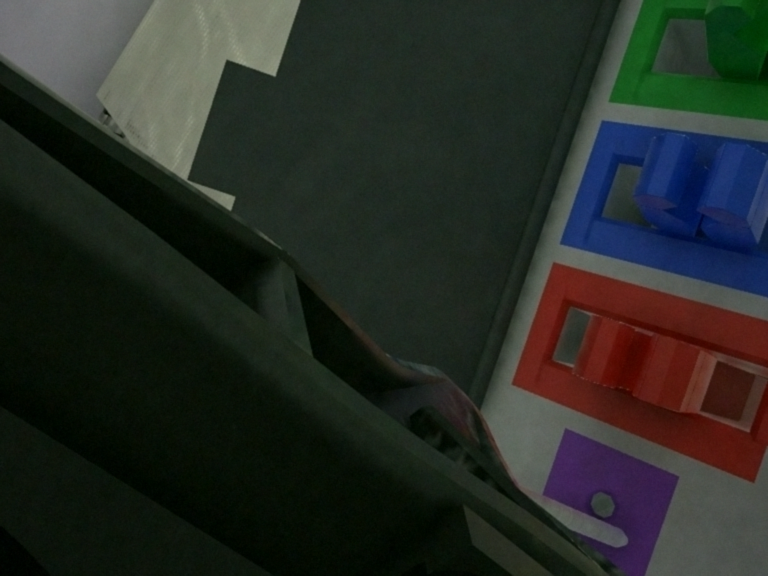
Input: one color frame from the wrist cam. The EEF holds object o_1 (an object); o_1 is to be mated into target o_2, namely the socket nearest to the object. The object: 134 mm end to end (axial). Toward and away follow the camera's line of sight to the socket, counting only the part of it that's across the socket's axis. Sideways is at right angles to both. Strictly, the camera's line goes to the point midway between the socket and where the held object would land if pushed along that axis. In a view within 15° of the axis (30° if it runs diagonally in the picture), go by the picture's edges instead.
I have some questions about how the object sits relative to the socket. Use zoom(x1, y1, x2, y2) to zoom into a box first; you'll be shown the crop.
zoom(540, 406, 710, 576)
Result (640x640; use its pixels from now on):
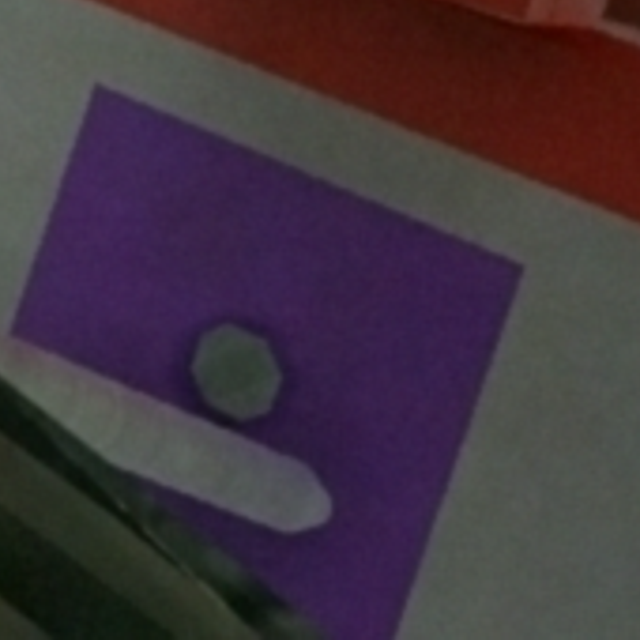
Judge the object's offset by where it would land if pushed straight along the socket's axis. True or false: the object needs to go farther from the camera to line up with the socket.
True
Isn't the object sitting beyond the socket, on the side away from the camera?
No
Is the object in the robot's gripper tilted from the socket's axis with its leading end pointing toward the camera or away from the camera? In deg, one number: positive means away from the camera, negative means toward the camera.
-3
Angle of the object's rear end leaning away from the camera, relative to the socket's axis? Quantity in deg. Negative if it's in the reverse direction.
3
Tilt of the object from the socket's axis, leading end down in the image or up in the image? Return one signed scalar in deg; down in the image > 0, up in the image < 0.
21
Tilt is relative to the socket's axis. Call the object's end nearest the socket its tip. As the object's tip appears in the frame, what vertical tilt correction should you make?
Tip tilted up
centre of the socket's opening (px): [227, 375]
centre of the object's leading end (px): [314, 506]
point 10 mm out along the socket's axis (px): [190, 390]
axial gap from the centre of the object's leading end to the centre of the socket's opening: 5.5 mm
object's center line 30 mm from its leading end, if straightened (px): [197, 577]
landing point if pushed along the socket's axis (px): [333, 495]
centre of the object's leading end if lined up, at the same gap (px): [207, 383]
